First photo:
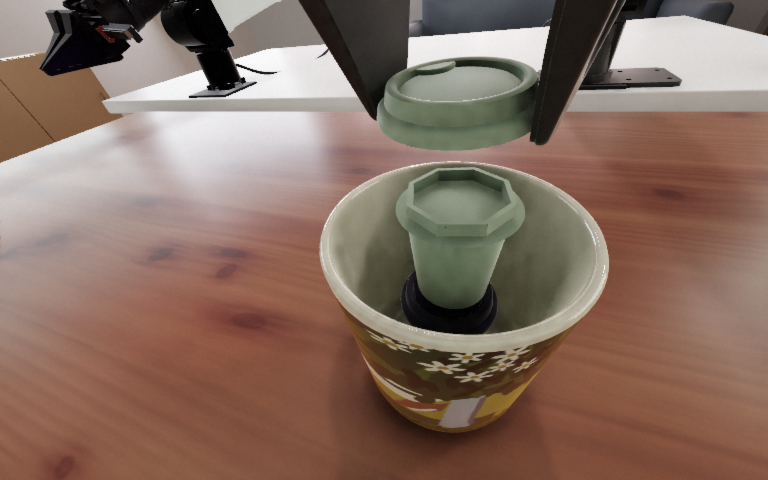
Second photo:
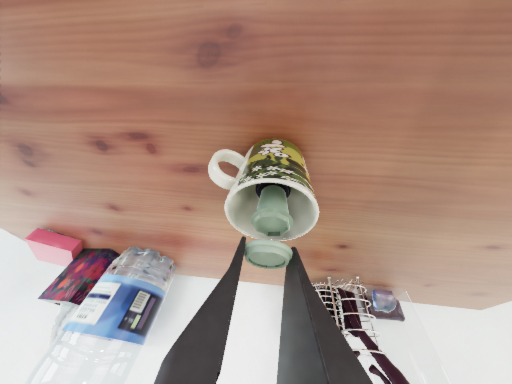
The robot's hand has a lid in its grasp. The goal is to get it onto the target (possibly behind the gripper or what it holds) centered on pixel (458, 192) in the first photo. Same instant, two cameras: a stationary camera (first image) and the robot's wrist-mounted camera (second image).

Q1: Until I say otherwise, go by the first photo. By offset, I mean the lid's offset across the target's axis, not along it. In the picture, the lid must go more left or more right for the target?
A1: More right
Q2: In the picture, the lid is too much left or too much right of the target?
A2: Too much left
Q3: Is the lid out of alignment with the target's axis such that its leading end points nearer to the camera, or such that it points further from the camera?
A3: further
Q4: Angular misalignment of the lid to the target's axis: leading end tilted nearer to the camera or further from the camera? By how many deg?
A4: further, 4°
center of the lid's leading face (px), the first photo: (455, 111)
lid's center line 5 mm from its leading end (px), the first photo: (457, 88)
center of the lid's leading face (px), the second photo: (267, 251)
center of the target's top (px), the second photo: (271, 226)
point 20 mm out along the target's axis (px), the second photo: (270, 249)
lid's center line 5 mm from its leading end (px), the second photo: (266, 257)
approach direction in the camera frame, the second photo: [0.11, -0.68, 0.73]
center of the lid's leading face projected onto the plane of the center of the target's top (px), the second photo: (268, 226)
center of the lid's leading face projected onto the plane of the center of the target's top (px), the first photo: (450, 192)
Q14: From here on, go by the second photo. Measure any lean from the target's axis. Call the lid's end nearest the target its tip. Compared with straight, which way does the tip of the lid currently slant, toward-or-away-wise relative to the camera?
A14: Toward the camera
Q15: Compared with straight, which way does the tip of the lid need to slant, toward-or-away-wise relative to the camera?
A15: Away from the camera
